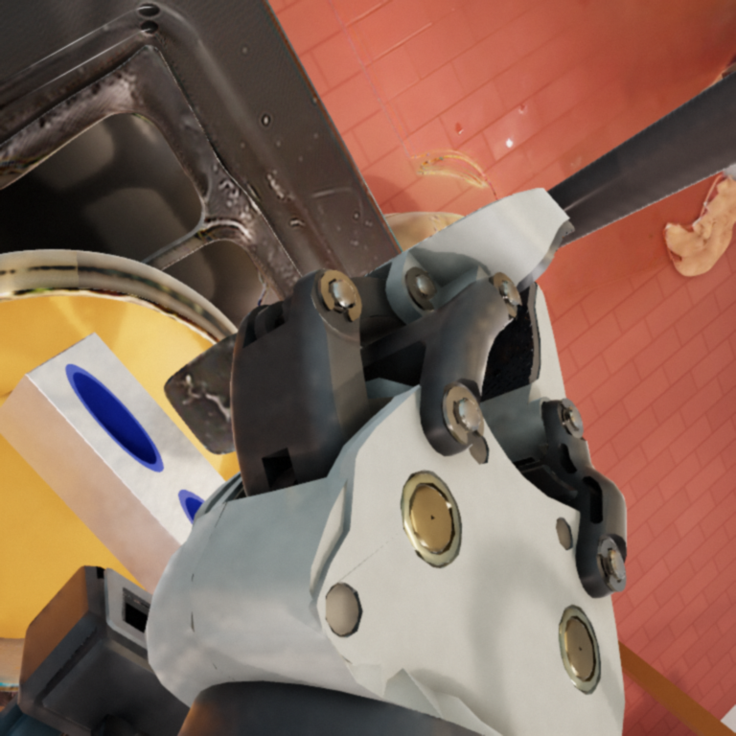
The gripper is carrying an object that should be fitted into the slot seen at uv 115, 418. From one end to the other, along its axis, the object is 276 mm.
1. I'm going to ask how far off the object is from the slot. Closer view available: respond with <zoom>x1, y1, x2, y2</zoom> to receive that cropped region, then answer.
<zoom>0, 320, 310, 630</zoom>
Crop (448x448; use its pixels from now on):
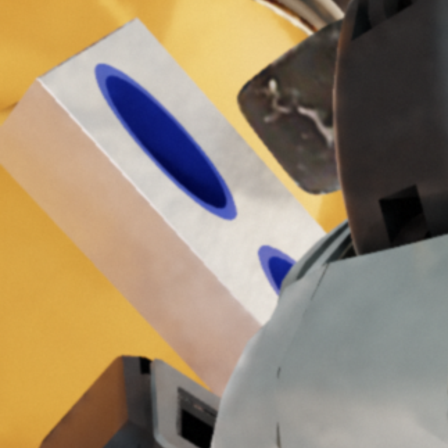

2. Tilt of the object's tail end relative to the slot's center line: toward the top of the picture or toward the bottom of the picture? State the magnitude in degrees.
3 degrees up

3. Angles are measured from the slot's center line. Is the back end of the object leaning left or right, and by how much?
Right, 9°

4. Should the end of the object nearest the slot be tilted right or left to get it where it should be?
right
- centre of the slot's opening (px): [167, 142]
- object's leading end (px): [268, 150]
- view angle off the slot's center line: 28 degrees
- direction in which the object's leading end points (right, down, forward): [-0.74, 0.37, 0.56]
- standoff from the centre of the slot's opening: 5 mm
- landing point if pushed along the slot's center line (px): [261, 155]
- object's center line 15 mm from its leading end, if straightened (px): [293, 131]
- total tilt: 9 degrees
